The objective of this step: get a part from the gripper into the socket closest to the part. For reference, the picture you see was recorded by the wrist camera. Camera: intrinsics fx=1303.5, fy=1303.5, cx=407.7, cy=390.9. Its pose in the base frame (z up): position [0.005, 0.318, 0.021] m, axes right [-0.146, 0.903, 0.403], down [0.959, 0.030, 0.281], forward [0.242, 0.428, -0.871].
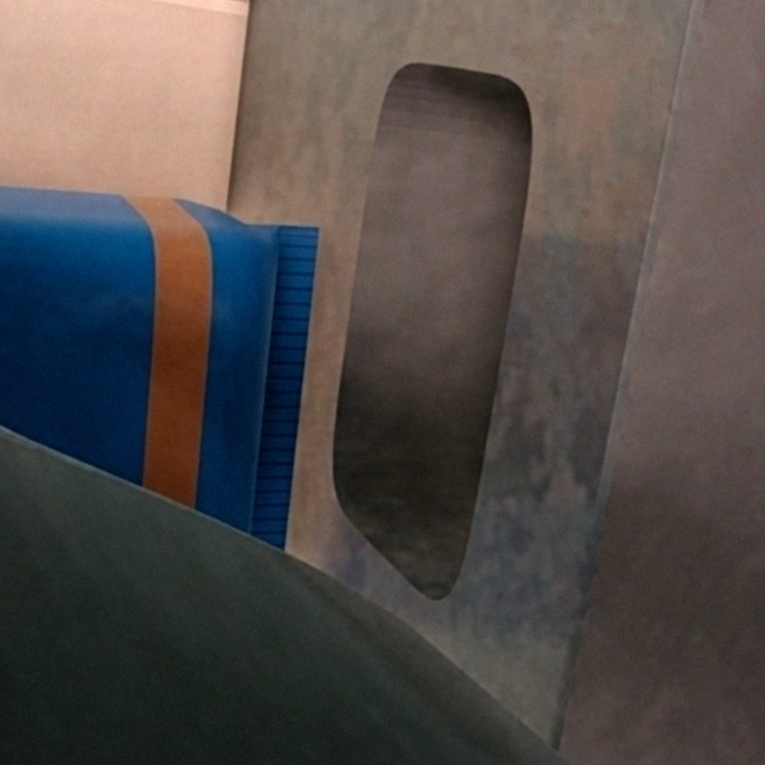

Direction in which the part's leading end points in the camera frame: [0.93, 0.02, 0.37]
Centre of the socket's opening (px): [417, 322]
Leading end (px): [298, 420]
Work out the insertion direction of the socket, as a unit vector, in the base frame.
[0.00, 1.00, 0.00]
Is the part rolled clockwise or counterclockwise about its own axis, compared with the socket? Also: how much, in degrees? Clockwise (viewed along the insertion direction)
Clockwise, 1 degree
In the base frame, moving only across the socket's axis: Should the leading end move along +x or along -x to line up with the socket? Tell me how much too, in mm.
-x, 18.6 mm
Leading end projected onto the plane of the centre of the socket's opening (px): [328, 420]
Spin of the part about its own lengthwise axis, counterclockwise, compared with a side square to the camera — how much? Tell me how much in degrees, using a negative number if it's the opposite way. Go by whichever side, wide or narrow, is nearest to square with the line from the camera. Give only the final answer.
-18
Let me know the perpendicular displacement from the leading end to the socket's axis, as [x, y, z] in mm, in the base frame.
[-18.6, 0.0, 21.9]
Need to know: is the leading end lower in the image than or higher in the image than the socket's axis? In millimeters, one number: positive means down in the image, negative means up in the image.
+12.4
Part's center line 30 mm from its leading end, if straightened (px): [64, 415]
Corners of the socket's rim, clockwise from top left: [384, 56], [548, 81], [455, 629], [323, 496]
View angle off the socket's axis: 64 degrees
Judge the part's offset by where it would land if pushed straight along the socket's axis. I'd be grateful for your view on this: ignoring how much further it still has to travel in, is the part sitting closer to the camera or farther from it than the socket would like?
farther
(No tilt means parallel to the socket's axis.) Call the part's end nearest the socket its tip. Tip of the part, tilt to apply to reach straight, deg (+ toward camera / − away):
-3°
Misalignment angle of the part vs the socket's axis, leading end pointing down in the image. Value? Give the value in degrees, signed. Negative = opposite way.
-1
